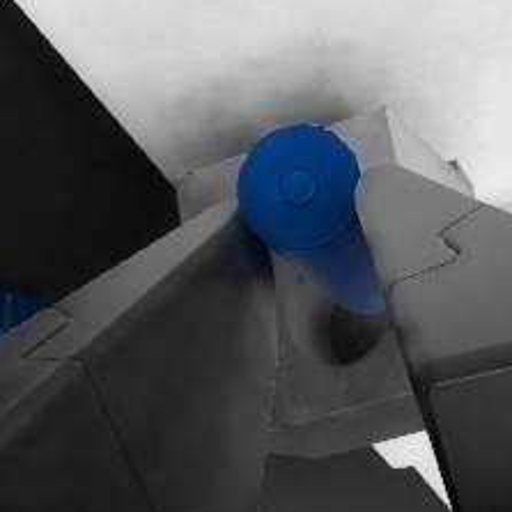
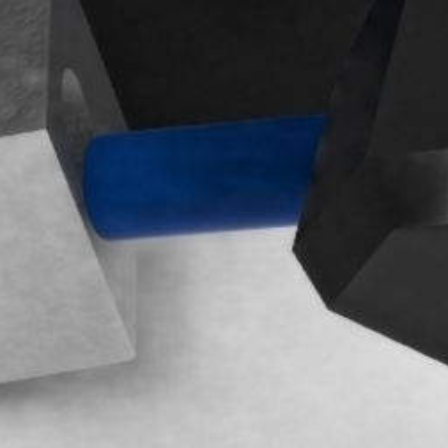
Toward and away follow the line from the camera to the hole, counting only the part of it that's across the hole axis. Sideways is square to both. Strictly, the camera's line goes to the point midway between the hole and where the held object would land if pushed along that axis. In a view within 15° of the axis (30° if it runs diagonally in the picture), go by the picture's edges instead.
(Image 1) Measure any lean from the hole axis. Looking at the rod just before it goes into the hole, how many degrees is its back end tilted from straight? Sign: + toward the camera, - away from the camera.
+11°
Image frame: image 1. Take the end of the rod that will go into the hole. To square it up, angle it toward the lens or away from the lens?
Toward the lens
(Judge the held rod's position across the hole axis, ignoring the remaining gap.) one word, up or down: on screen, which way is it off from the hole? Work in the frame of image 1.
up
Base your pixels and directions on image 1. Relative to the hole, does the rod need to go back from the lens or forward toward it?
Back from the lens, 2.2 mm.
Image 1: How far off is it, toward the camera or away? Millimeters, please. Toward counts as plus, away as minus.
+2.2 mm
